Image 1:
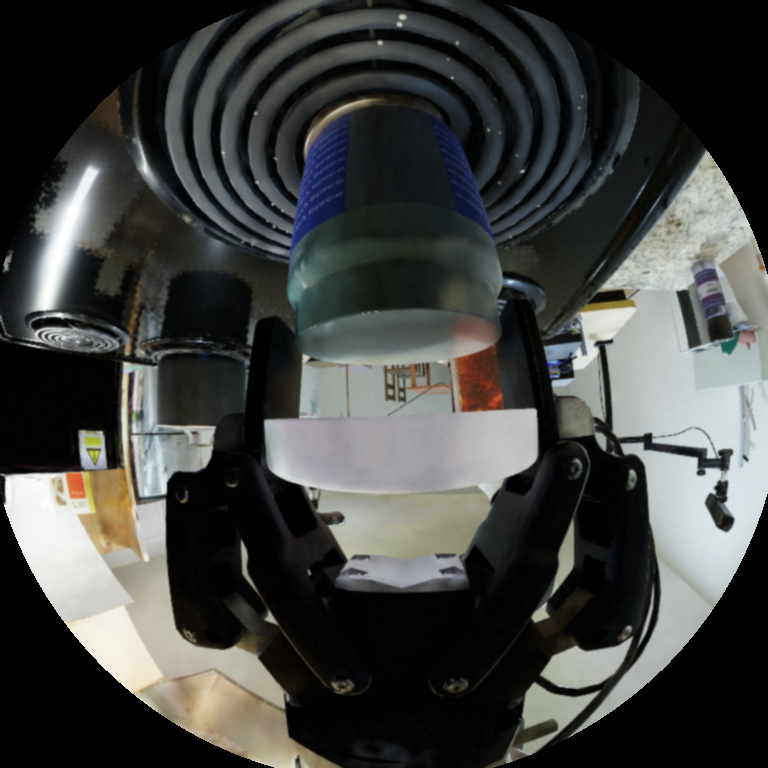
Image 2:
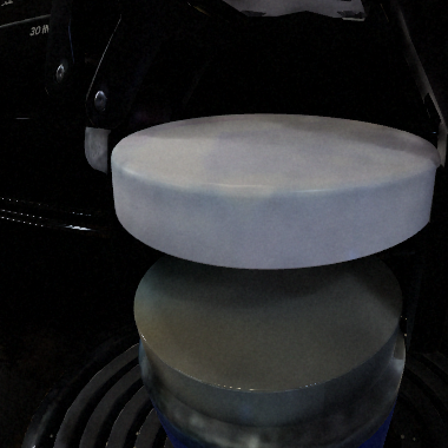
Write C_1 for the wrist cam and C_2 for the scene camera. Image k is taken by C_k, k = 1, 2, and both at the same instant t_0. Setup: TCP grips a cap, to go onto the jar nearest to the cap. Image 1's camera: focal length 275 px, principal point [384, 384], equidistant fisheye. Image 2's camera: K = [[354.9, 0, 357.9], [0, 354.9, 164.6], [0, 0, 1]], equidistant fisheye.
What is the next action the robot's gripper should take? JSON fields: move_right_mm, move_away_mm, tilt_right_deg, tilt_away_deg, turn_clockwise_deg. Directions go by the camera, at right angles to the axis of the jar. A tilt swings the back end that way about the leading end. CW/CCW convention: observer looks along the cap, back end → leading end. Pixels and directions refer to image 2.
{"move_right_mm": -2.5, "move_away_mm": -7.0, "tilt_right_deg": 0, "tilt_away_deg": -2, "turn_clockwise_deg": 0}
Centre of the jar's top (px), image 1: [398, 347]
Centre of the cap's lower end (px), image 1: [399, 416]
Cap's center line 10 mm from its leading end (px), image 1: [400, 455]
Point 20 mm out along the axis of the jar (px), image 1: [401, 417]
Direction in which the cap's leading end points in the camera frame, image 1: [-0.02, -0.99, 0.13]
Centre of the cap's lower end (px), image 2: [275, 187]
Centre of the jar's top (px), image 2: [267, 283]
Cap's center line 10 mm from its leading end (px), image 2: [275, 141]
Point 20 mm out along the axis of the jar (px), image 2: [263, 199]
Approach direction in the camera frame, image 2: [-0.08, 0.95, 0.29]
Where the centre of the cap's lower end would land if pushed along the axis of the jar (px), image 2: [277, 265]
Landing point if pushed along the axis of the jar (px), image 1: [395, 340]
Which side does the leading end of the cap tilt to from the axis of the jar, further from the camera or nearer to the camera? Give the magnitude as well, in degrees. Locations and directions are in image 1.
Further, 1 deg
